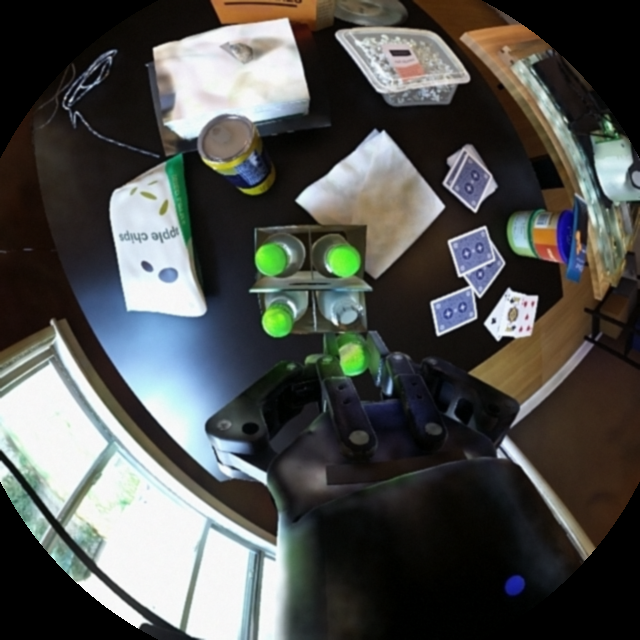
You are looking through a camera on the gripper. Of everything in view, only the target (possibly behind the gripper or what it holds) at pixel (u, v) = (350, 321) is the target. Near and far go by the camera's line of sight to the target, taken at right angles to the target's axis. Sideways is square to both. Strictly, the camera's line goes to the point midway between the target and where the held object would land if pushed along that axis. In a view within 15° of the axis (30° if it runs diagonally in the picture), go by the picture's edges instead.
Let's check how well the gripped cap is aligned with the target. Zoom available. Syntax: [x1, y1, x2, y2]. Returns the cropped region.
[300, 290, 400, 390]
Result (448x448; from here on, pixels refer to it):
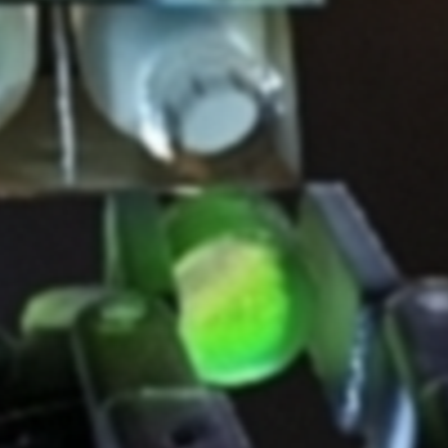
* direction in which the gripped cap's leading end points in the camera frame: [-0.07, -0.34, 0.94]
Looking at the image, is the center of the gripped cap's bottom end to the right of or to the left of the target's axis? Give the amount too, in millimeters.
left, 10.2 mm
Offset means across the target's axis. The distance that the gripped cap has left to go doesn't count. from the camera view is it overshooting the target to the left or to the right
to the left
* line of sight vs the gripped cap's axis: 29°
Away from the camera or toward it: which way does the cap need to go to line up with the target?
toward
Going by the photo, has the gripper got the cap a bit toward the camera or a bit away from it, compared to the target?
A bit away from the camera, 6.1 mm.
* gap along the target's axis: 31.8 mm
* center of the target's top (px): [228, 139]
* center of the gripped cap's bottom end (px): [218, 259]
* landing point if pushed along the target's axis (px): [191, 191]
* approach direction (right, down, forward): [-0.05, -0.30, 0.95]
